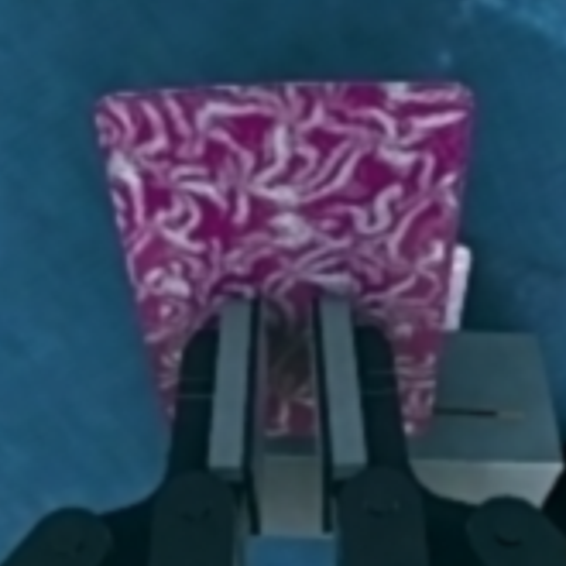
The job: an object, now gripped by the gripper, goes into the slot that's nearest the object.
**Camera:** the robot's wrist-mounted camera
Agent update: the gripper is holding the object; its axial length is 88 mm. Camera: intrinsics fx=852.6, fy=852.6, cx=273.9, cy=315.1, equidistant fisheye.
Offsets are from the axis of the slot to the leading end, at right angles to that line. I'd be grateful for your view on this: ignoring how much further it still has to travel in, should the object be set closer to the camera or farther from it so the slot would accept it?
farther
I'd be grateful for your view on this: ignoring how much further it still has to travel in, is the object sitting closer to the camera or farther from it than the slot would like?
closer
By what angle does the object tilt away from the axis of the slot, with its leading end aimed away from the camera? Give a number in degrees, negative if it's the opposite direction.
0
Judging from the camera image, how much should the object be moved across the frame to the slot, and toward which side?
16.8 mm toward the right
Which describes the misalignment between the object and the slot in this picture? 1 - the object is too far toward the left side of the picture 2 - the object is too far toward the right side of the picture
1
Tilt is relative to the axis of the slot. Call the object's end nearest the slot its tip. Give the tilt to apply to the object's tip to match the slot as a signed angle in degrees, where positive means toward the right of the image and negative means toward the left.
-5°
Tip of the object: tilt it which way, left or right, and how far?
5° to the left
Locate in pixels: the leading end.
[297, 436]
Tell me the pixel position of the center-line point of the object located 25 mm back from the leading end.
[294, 363]
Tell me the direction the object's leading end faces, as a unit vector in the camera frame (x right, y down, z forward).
[0.04, 0.69, 0.73]
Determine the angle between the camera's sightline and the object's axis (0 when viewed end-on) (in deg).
35°
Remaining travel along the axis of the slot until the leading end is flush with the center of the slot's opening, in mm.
3.5 mm
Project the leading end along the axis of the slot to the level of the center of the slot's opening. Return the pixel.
[296, 445]
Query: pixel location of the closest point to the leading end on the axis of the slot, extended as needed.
[379, 399]
